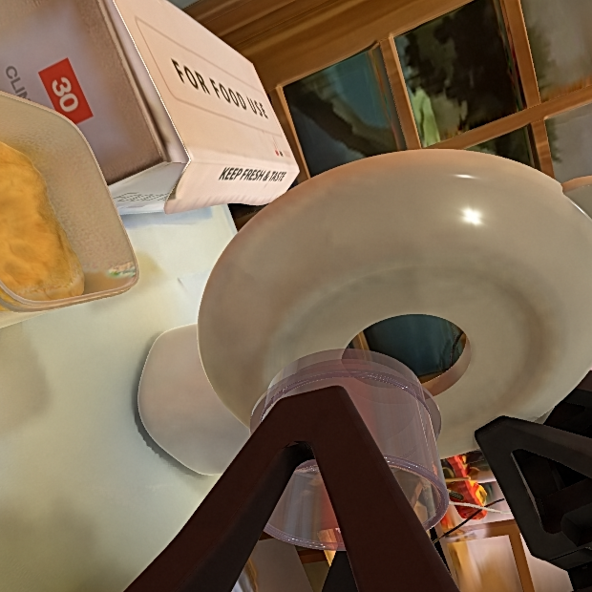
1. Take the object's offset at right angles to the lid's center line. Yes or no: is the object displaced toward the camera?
Yes
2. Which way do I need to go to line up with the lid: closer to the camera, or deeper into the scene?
Deeper into the scene.
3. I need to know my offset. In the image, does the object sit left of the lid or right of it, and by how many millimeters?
Left of it, 19.2 mm
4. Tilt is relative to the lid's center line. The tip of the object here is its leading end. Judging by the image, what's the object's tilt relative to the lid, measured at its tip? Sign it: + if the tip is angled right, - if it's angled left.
1.7°
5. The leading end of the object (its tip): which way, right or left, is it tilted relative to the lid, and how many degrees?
Right, 1.7°
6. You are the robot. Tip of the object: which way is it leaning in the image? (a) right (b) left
a
